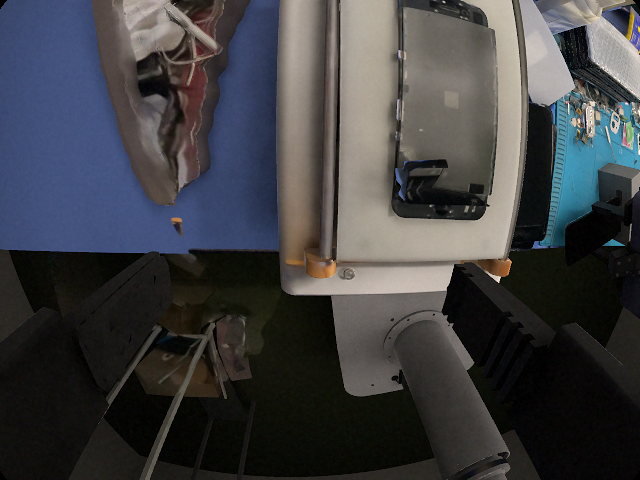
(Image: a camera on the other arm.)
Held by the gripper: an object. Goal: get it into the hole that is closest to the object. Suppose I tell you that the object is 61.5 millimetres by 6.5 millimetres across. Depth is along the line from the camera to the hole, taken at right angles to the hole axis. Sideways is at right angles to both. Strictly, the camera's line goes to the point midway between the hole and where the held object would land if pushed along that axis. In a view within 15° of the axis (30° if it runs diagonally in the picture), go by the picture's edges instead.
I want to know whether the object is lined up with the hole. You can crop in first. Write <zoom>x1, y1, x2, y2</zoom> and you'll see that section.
<zoom>540, 170, 640, 270</zoom>
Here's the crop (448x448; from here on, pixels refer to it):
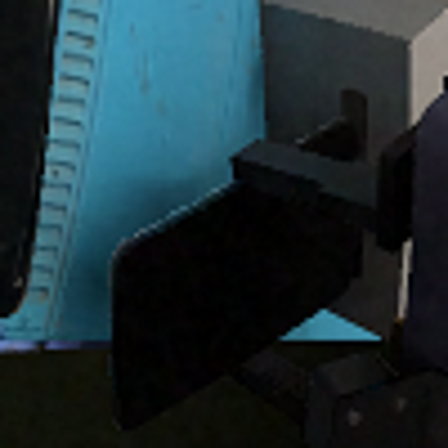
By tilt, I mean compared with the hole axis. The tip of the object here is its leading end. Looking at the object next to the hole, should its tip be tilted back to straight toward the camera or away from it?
Its tip should be tilted back away from the camera.
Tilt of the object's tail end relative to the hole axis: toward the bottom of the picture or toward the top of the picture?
up
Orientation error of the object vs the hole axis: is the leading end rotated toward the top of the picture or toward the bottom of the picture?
down
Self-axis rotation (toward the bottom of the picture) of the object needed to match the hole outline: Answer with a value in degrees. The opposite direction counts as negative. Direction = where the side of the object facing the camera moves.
1
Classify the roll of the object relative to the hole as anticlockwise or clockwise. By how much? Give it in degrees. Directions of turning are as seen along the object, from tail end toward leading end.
anticlockwise, 1°
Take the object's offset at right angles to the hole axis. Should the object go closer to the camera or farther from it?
Closer
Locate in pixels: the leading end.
(352, 202)
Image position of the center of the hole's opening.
(353, 185)
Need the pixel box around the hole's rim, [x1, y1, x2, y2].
[338, 88, 366, 277]
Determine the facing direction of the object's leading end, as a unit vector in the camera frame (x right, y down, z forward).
[0.91, -0.35, -0.22]
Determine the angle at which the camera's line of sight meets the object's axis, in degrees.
43°
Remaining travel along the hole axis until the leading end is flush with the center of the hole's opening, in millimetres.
Can't tell exactly from this far: about 0 to 29 mm. A closer look would settle it.
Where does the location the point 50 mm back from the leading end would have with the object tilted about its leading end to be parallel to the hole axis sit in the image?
(281, 262)
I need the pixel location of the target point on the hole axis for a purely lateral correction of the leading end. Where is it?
(351, 187)
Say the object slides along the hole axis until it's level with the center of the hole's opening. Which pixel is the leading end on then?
(354, 200)
